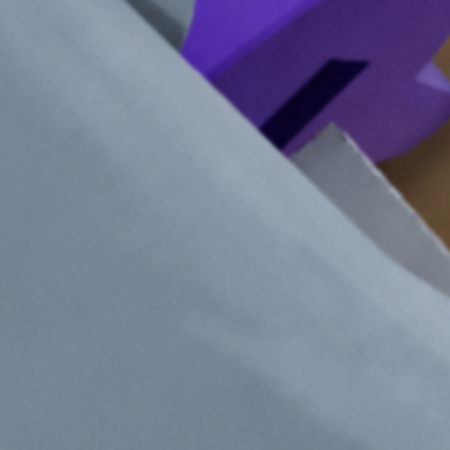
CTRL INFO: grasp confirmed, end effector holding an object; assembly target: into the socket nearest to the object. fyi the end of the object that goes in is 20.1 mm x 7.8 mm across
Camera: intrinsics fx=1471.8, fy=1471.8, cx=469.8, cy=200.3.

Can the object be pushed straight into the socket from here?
No. Tilt the object's tail end 4° further from the camera, pivoting on its leading end. Twist it 13° anticlockwise, as seen from its tail end. Move the object 3 mm to the right and 3 mm further from the camera. Then push it straight in.
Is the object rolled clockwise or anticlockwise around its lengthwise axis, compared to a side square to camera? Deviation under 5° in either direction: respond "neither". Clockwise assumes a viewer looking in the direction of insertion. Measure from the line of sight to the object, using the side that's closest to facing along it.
Anticlockwise
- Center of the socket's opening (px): [267, 142]
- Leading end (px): [263, 188]
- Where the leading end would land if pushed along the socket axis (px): [238, 158]
